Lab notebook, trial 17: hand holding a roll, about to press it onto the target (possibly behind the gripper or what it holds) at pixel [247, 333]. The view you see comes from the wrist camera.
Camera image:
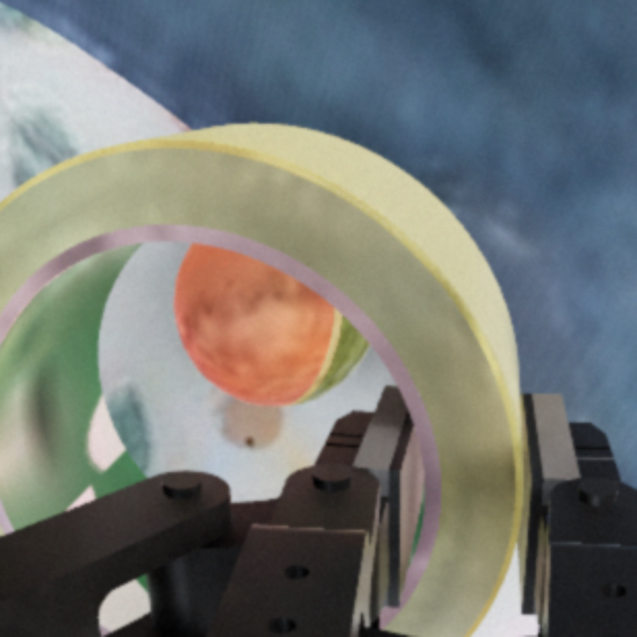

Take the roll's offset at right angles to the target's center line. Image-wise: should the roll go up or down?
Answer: Up
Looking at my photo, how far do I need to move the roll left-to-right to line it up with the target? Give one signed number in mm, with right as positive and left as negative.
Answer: -5.8 mm
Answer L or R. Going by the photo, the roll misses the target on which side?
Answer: R
